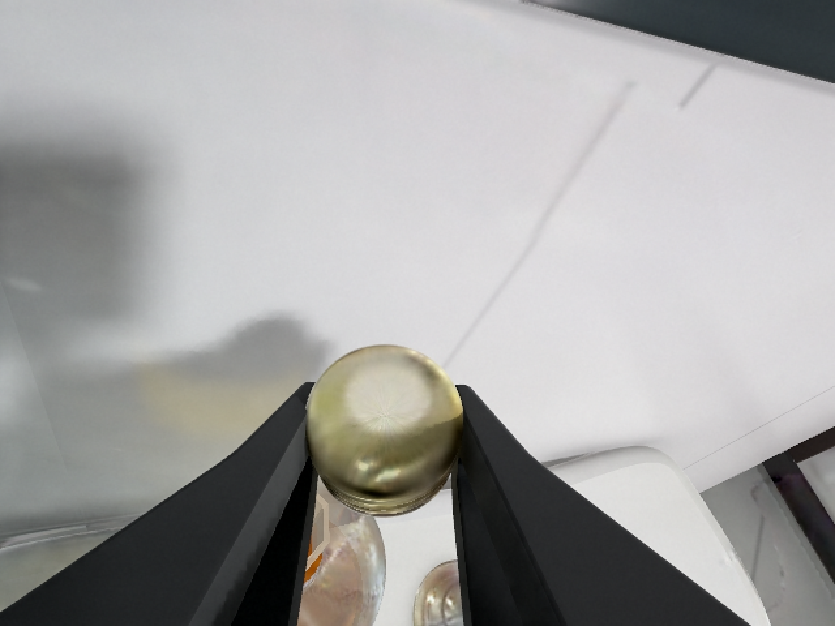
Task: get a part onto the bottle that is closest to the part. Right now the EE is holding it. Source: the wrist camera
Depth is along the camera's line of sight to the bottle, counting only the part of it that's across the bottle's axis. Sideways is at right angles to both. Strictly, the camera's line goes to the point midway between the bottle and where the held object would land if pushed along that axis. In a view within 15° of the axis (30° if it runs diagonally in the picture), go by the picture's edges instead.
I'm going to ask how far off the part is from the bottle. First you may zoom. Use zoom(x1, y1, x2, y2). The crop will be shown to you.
zoom(130, 306, 450, 626)
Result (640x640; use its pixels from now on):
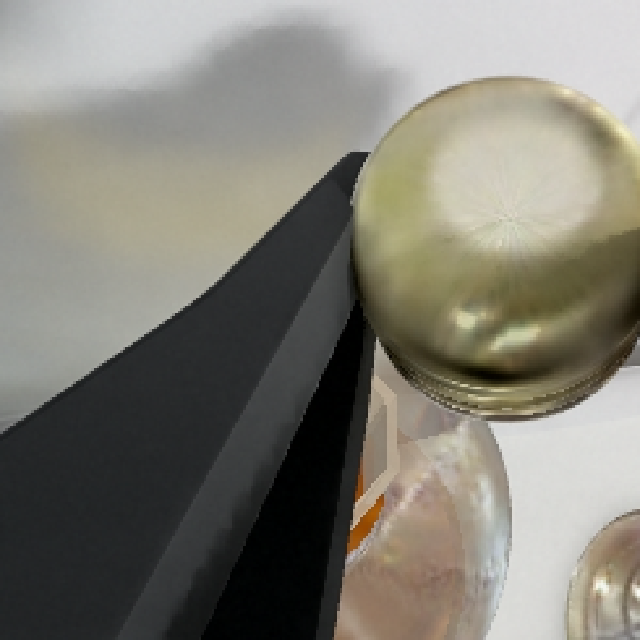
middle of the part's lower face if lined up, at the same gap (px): (363, 323)
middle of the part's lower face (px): (510, 273)
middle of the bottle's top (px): (305, 436)
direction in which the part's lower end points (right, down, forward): [-0.07, 0.44, 0.89]
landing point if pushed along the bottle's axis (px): (428, 389)
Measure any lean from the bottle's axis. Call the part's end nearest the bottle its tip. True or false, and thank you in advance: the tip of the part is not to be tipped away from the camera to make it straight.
True
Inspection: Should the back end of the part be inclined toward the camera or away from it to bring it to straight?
The back end should be inclined 17.4° away from the camera.
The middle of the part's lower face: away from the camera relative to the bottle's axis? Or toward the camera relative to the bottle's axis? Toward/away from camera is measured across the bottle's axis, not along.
away
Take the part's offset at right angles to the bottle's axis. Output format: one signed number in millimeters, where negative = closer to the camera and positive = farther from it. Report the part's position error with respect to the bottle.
12.6
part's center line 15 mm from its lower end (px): (513, 233)
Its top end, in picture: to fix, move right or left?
right
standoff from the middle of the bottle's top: 35.0 mm
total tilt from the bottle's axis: 19.2°
